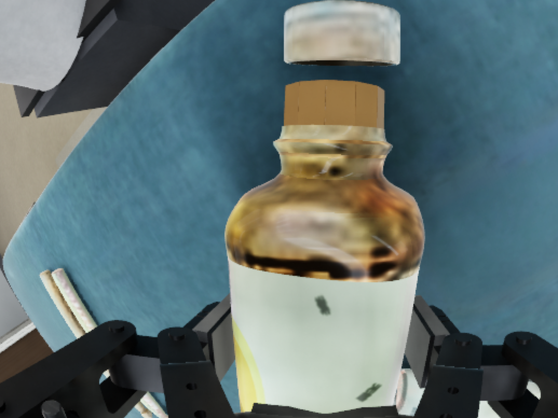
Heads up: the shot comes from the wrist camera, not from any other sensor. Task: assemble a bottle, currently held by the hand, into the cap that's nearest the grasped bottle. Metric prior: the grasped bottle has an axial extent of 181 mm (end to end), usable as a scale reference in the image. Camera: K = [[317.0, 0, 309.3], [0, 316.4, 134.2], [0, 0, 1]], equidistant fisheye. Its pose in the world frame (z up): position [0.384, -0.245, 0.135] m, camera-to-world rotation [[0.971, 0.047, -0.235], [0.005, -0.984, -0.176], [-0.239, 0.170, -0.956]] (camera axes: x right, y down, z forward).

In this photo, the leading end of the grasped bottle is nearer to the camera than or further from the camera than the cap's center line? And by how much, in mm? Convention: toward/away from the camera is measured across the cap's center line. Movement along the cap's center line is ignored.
Hard to tell from this view: somewhere between 10.0 mm nearer and 20.0 mm further. I'd look again from closer, or from another side.
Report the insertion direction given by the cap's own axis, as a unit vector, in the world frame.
[0.00, 1.00, 0.00]
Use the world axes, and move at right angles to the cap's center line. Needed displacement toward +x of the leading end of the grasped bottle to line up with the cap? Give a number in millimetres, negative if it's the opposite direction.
+2.4
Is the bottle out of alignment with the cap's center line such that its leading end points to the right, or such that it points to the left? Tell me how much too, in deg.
0.4° right
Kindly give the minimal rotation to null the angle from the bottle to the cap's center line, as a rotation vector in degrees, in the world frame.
[12, 0, -1]
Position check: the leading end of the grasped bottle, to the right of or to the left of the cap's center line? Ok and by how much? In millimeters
2.5 mm left
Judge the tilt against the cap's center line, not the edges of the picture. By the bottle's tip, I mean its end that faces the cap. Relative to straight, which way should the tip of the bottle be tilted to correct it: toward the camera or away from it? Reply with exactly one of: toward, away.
toward
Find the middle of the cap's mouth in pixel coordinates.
(341, 63)
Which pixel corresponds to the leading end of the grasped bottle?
(334, 89)
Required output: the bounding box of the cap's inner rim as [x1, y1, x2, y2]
[289, 60, 392, 66]
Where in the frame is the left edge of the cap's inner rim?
(290, 63)
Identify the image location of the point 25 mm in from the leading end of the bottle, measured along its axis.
(332, 160)
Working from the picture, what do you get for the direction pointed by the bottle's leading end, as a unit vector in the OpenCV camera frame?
[0.03, -1.00, 0.03]
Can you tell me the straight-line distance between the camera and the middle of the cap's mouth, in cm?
11.2 cm
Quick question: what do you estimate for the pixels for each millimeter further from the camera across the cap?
0.1
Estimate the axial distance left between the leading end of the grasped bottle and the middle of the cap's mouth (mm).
9.2
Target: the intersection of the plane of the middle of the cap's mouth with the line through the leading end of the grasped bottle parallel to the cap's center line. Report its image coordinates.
(334, 63)
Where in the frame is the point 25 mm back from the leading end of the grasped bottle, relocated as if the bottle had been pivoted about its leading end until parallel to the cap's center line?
(333, 158)
